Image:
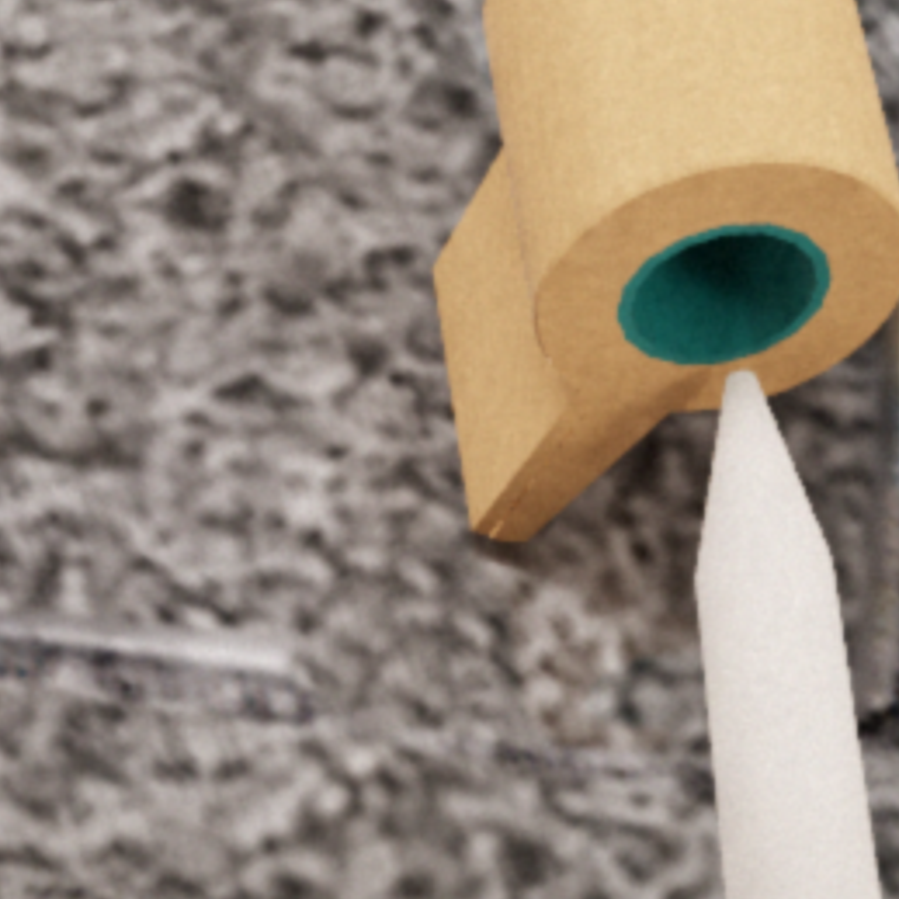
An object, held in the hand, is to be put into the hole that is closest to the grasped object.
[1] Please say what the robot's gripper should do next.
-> Tilt the object's rear end 4 degrees right, pivoting on its leading end. Shift the object 8.4 mm closer to the camera. Then guide it straight in.
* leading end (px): [740, 379]
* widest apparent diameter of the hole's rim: 190 px
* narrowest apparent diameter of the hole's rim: 115 px
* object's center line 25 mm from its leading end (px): [767, 599]
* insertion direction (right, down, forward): [-0.14, -0.93, 0.34]
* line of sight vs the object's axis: 55 degrees
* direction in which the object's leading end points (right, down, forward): [-0.06, -0.94, 0.34]
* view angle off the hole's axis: 54 degrees
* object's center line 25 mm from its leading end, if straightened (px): [786, 598]
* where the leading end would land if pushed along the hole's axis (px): [734, 348]
